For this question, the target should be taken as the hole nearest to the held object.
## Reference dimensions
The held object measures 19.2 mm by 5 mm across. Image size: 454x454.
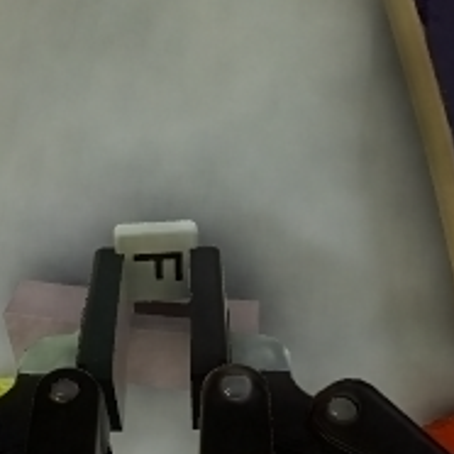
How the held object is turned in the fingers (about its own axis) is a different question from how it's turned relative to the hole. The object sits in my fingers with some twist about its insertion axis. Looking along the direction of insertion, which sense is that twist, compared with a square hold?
Counterclockwise
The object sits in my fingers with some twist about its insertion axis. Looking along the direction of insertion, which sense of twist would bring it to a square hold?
Clockwise
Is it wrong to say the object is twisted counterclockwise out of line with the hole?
No
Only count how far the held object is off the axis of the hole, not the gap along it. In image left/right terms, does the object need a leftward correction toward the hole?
No
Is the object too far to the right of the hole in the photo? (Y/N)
N
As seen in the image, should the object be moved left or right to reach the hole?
Right
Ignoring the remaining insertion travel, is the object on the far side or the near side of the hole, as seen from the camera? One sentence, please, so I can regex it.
It is on the near side.
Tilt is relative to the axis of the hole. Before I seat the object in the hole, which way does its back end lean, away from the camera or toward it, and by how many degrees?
Away from the camera, by 8 degrees.
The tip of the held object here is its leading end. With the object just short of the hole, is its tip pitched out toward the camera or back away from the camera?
Out toward the camera
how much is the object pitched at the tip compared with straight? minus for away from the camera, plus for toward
+8°
